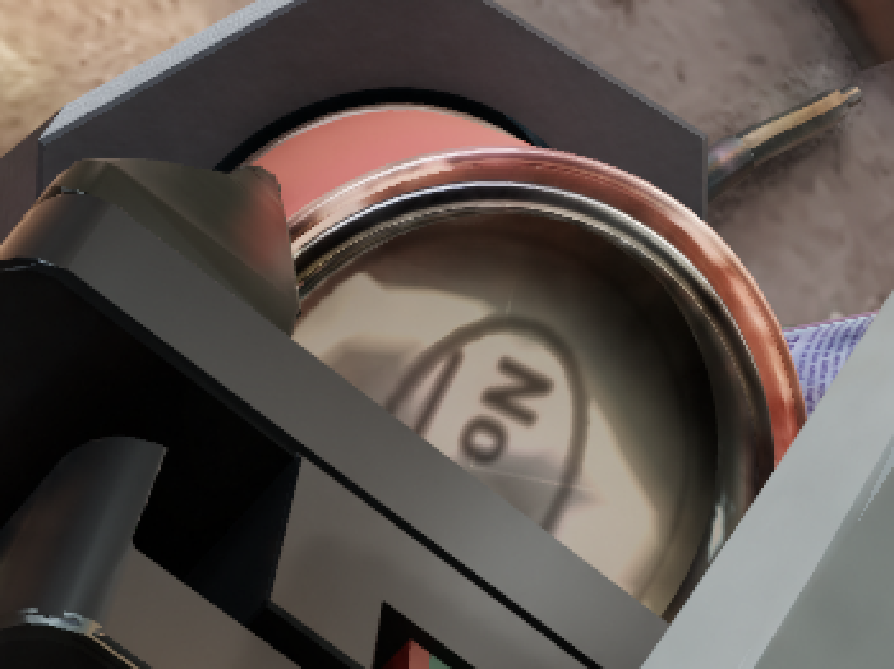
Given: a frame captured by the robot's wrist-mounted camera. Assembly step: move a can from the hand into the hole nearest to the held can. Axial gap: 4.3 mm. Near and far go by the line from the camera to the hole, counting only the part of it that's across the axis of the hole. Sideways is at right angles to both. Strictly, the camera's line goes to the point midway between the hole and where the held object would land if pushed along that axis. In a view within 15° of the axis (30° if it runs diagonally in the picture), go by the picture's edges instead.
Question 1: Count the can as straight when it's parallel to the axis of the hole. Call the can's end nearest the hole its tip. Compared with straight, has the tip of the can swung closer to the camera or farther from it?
farther

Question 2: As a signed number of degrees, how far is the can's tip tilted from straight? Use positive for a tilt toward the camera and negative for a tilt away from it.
-3°

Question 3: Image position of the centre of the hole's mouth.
x=388, y=335

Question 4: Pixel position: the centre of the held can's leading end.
x=390, y=342

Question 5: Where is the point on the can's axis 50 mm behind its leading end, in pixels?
x=453, y=458

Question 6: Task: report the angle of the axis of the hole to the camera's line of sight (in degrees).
22 deg

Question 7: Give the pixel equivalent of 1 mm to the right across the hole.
5.9

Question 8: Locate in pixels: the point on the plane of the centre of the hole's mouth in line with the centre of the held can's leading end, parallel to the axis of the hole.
x=386, y=334
